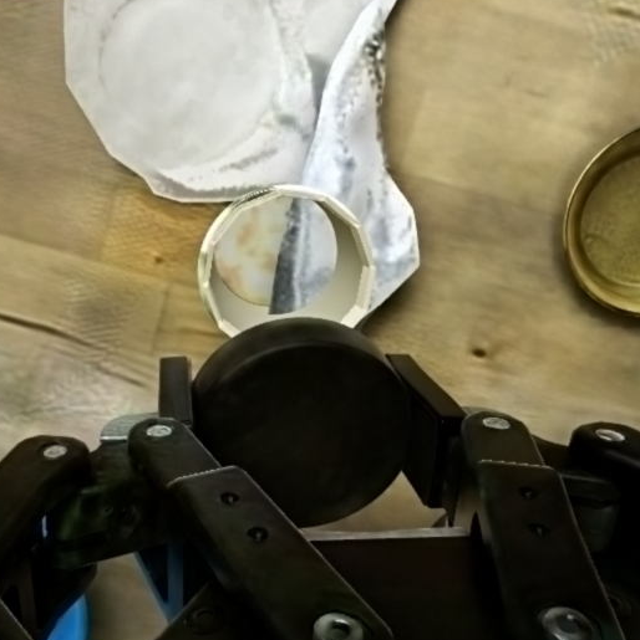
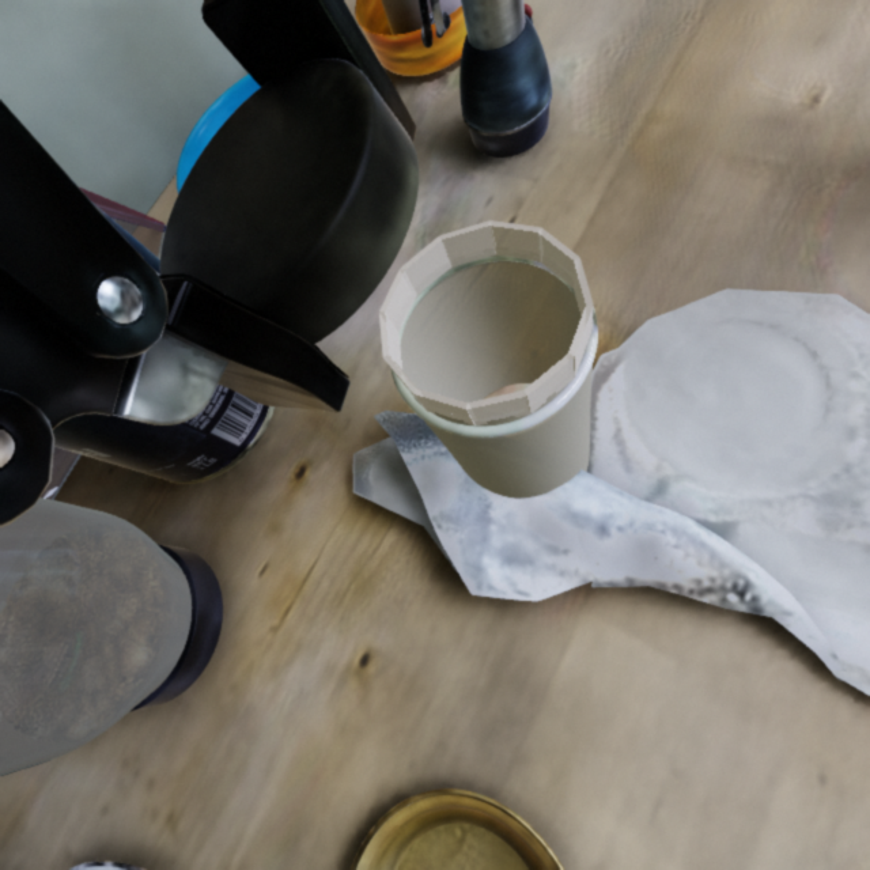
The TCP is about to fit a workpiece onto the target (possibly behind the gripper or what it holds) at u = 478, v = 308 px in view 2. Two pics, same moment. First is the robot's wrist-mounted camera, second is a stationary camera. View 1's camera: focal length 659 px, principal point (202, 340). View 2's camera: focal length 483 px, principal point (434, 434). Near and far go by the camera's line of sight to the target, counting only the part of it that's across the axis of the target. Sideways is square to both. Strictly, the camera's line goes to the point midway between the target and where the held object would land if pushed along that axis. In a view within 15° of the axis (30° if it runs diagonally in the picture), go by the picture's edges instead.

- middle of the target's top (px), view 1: (289, 277)
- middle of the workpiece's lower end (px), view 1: (292, 411)
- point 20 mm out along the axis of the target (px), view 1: (297, 287)
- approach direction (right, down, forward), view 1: [0.03, -0.21, 0.98]
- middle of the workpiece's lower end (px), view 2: (307, 234)
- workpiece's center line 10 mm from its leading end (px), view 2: (266, 199)
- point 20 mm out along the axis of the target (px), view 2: (457, 242)
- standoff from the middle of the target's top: 20.6 mm
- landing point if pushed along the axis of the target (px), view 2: (353, 298)
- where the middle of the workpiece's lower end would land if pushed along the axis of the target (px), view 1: (284, 387)
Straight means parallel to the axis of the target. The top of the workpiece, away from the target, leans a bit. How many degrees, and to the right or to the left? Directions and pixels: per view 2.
14° to the left
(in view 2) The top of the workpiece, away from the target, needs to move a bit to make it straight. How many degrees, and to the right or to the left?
14° to the right
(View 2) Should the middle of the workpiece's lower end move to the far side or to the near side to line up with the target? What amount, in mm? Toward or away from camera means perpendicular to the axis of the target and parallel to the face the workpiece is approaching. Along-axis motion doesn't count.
near side, 19.1 mm
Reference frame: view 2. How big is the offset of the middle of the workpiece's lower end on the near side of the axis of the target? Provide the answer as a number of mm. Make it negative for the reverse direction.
-19.1
